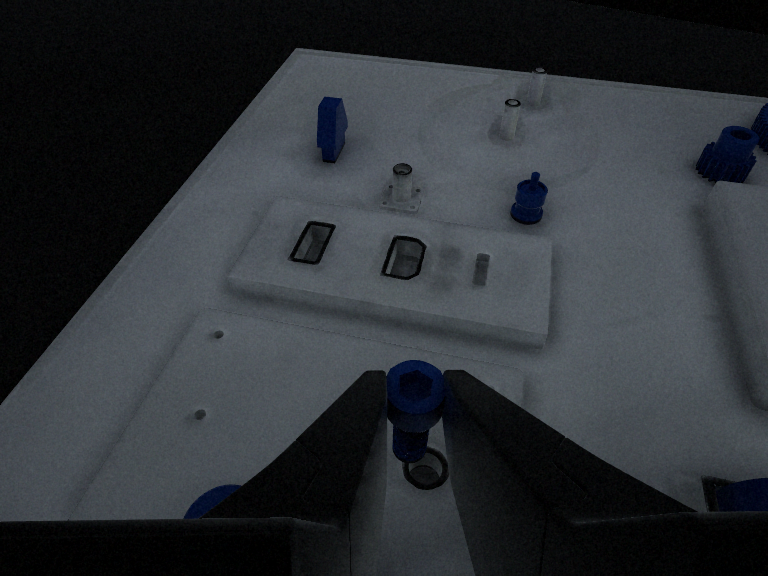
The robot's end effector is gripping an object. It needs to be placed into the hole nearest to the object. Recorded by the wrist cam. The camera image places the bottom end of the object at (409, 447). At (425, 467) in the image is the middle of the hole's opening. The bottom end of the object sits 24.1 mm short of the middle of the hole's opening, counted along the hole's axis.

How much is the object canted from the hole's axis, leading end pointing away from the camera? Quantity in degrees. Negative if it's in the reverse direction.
2
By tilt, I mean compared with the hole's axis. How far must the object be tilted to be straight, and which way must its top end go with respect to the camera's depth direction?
2 degrees, top end away from the camera
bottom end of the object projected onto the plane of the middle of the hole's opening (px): (406, 489)
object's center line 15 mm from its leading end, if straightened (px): (411, 415)
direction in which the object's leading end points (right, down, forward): [-0.01, 0.66, 0.75]
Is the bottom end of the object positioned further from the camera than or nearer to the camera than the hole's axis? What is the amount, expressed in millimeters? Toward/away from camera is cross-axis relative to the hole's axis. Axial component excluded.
6.9 mm nearer
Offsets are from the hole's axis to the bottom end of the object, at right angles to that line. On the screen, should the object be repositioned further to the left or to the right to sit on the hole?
It should be repositioned further to the right.
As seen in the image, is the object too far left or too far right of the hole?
Too far left
